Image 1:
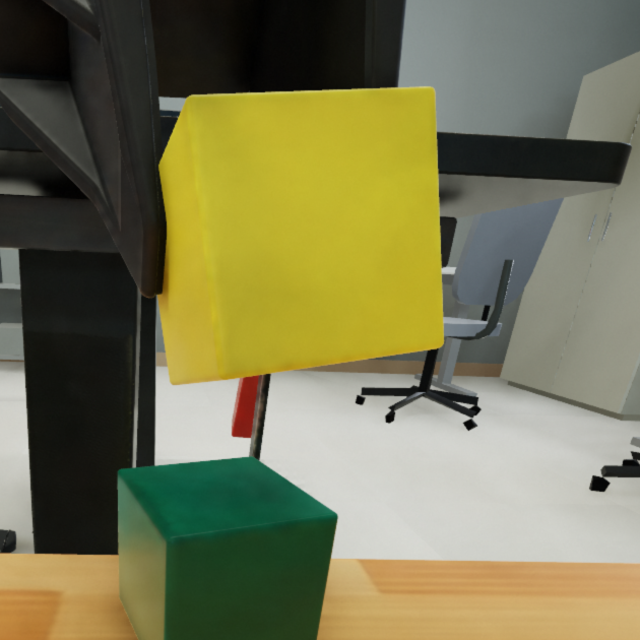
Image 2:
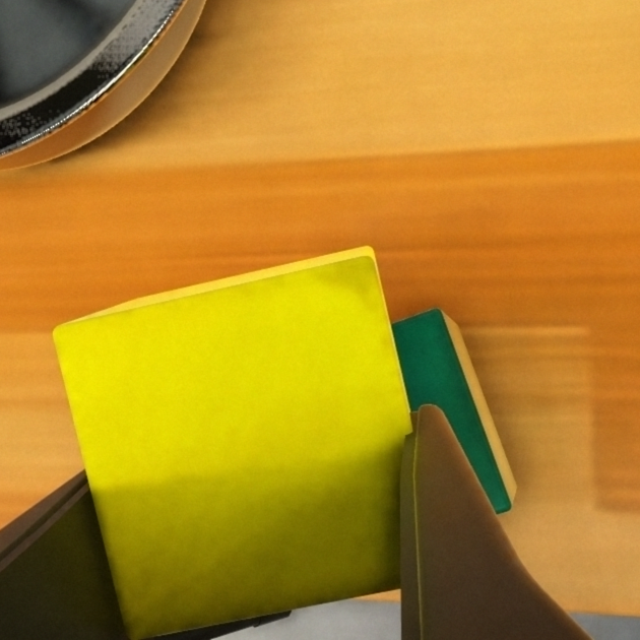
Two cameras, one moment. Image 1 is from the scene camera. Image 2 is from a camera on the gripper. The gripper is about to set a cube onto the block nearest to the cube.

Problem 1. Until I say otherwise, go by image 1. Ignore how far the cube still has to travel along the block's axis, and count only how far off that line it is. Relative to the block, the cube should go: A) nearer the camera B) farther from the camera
B
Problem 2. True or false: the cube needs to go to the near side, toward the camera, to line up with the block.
False
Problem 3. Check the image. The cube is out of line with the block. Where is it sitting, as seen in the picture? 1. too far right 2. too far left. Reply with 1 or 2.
1
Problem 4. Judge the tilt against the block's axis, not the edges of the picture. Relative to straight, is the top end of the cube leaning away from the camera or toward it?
It leans 9 degrees away from the camera.
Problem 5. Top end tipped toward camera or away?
away
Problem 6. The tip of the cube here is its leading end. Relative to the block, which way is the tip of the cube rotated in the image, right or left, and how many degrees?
Right, 12 degrees
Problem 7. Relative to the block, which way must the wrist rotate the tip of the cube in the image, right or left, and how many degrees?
Left, 12 degrees
